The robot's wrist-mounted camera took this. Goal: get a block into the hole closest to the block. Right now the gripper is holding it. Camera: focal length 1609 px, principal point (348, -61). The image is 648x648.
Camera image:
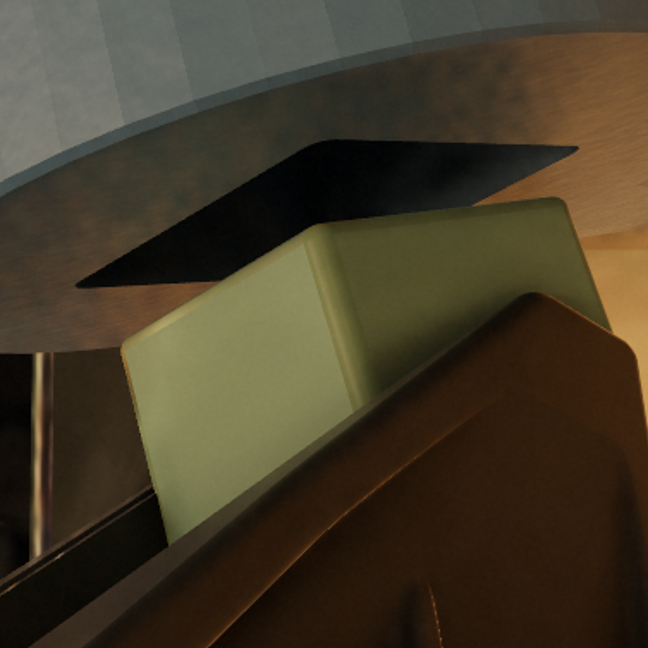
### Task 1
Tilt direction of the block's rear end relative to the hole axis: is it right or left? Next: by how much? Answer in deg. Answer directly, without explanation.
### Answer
right, 1.8 degrees
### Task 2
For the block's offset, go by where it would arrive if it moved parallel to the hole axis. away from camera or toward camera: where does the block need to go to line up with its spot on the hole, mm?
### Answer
toward camera, 1.8 mm
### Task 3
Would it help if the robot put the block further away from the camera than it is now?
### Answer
No
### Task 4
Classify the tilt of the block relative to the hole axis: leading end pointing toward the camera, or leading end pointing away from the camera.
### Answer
toward
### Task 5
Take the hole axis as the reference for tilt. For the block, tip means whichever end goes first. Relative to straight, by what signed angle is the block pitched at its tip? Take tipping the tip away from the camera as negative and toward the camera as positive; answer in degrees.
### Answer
+1.8°
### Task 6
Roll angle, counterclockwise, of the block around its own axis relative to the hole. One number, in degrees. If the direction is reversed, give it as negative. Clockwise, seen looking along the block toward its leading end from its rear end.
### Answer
4.9
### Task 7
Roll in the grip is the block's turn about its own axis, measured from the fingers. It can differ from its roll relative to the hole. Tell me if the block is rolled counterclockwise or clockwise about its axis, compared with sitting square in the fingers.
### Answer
counterclockwise
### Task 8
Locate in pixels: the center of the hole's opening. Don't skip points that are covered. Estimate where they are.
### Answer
(329, 217)
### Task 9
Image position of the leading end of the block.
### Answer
(339, 266)
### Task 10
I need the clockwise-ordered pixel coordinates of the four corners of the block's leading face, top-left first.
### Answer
(109, 342), (312, 220), (570, 189), (360, 300)
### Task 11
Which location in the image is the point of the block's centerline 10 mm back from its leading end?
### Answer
(374, 379)
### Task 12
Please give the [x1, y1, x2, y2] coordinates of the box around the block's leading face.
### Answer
[109, 189, 570, 342]
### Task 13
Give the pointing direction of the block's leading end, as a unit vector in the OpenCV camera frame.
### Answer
[-0.29, -0.89, 0.36]
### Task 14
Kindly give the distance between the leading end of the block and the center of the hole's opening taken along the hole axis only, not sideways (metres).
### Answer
0.0039 m
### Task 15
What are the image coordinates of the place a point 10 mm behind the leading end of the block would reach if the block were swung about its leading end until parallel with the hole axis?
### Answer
(370, 380)
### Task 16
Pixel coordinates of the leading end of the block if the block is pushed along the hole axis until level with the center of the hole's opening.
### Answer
(328, 222)
